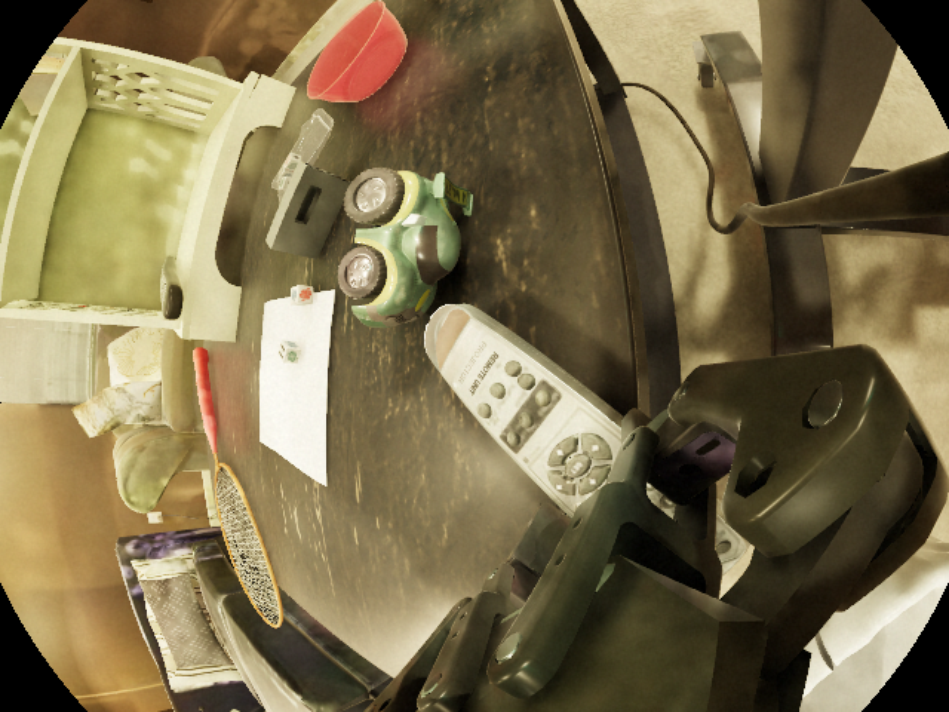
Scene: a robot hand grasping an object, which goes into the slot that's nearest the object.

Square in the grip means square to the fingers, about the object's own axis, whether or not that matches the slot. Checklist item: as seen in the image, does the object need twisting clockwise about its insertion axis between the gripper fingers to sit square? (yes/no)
Yes
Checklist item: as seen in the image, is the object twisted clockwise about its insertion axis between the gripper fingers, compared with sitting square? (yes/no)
No
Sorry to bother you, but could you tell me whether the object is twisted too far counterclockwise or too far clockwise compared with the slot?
Counterclockwise
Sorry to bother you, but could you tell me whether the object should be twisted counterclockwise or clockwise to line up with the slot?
Clockwise
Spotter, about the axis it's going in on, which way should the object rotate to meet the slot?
Clockwise
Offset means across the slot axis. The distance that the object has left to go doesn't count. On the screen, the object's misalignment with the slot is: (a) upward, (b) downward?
(b) downward
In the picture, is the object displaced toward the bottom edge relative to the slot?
Yes
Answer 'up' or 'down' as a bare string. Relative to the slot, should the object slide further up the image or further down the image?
up
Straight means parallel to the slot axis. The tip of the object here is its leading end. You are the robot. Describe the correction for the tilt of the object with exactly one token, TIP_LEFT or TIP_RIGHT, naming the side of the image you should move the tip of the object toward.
TIP_RIGHT
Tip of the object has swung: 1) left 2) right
1
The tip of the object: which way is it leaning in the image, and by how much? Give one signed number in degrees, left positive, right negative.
4°
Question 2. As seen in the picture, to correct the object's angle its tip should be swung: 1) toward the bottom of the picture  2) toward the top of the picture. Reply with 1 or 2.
1
